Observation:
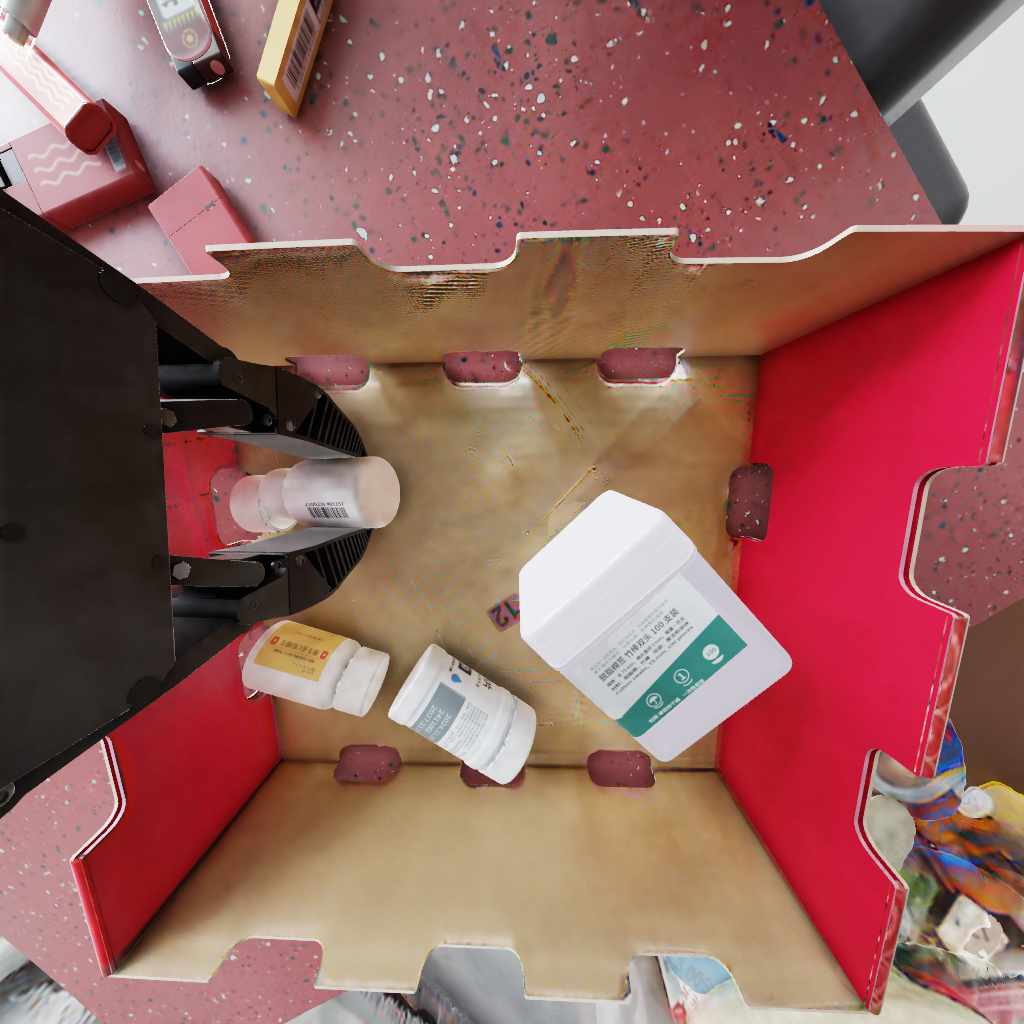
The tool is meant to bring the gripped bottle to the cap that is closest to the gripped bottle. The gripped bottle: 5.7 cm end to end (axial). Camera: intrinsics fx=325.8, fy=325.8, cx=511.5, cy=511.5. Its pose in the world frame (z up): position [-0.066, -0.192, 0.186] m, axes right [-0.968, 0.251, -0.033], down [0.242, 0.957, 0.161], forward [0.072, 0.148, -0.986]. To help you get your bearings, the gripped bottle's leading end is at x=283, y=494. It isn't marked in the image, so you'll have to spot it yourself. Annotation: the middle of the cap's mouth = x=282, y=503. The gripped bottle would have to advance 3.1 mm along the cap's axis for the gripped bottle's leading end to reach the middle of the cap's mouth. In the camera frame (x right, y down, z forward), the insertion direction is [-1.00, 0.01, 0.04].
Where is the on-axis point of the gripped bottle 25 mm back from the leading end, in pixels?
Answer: x=324, y=493

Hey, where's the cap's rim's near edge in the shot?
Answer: x=262, y=504

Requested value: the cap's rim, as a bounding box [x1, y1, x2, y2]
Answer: [262, 478, 299, 528]

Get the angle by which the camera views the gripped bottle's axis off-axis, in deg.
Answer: 41

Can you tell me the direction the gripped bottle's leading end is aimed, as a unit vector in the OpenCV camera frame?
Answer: [-0.97, 0.00, 0.24]

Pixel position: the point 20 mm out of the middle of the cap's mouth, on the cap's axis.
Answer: x=319, y=502

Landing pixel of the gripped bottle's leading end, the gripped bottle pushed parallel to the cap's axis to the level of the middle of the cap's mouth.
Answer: x=277, y=494

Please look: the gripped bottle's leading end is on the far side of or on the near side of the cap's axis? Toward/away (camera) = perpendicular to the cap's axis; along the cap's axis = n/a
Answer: near side

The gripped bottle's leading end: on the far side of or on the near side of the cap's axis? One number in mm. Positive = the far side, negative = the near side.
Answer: -3.0

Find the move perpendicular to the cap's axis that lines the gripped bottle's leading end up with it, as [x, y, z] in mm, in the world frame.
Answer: [1.2, 4.9, -2.4]

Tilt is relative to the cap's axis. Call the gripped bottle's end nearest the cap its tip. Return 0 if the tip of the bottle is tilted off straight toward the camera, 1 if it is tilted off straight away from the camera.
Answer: 1

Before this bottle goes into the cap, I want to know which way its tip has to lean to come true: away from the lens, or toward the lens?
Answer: Toward the lens

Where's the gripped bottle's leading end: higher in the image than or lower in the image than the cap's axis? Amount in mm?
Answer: 4.7 mm higher

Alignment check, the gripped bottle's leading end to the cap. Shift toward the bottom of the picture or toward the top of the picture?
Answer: down

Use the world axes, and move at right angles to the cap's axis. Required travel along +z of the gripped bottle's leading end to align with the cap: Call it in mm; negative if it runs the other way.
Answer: -2.4

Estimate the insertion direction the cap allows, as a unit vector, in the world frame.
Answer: [0.97, -0.23, 0.00]

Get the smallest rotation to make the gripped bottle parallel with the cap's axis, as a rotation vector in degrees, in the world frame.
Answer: [-3, -11, -1]

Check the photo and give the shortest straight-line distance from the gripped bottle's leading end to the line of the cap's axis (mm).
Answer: 5.6
